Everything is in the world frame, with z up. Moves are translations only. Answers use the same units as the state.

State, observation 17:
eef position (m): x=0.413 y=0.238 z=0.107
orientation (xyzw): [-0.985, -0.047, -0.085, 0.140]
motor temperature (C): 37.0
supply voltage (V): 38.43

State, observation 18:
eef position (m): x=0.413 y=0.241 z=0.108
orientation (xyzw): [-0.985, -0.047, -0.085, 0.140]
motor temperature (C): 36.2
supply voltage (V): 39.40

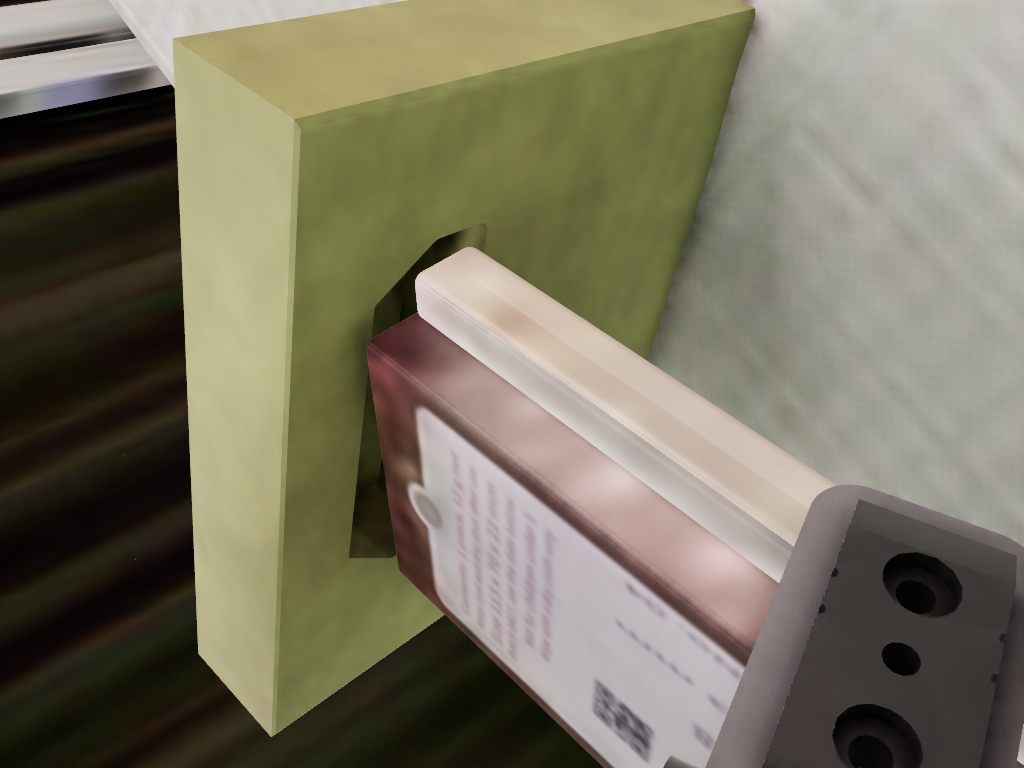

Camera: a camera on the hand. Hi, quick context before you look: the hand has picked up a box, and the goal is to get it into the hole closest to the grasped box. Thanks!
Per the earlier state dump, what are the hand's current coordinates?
x=0.413 y=0.241 z=0.108
